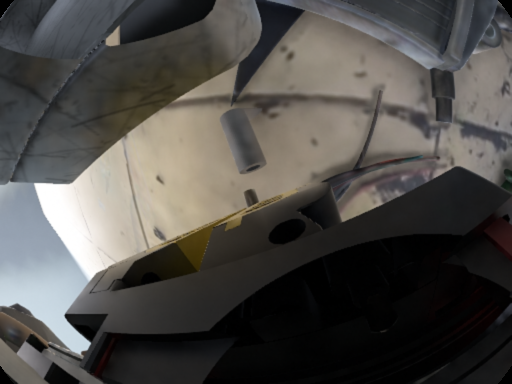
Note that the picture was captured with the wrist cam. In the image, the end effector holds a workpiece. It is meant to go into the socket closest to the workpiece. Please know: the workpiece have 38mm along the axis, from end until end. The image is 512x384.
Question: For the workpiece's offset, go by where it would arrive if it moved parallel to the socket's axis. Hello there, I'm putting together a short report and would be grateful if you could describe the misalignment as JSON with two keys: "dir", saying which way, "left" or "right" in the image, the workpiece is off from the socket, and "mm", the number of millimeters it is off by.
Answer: {"dir": "left", "mm": 6.5}

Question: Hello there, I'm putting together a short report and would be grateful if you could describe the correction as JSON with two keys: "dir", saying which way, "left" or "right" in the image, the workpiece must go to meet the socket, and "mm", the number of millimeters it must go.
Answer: {"dir": "right", "mm": 6.5}

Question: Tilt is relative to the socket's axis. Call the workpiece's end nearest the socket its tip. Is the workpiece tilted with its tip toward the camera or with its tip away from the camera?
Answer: It's tilted 9° with its tip away from the camera.
